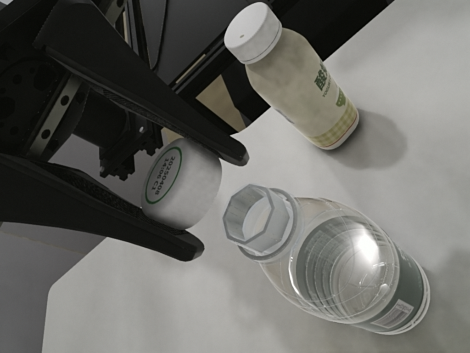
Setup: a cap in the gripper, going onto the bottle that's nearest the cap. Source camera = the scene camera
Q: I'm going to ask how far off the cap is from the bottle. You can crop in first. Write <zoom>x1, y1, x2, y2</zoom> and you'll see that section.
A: <zoom>120, 120, 300, 300</zoom>
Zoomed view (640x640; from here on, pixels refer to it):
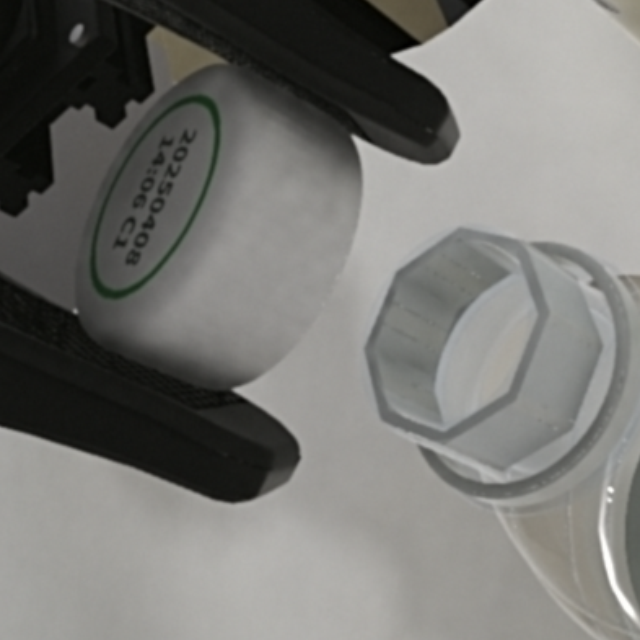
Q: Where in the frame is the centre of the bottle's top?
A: (446, 329)
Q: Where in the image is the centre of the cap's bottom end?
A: (266, 250)
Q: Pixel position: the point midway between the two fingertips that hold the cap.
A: (349, 298)
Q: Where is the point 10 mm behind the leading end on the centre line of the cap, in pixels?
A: (188, 212)
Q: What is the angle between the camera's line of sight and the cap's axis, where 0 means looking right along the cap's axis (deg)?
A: 61°
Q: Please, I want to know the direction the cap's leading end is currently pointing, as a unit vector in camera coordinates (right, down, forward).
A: [0.72, 0.41, 0.55]
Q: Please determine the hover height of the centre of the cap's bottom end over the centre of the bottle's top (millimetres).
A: 19 mm
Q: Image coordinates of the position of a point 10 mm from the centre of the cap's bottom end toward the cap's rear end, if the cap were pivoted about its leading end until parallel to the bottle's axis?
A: (196, 213)
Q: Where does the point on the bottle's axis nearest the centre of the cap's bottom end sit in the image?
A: (329, 264)
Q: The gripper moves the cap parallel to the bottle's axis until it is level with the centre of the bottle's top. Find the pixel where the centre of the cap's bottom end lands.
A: (383, 313)
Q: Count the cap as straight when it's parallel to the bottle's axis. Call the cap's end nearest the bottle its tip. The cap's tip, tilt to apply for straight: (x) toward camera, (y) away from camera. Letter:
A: y
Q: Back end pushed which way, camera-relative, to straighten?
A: Toward the camera.
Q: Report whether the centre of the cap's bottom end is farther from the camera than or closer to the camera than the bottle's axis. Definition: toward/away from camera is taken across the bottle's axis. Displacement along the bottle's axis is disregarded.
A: Farther
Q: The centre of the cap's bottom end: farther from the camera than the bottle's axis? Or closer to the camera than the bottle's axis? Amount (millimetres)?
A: Farther, 10 mm
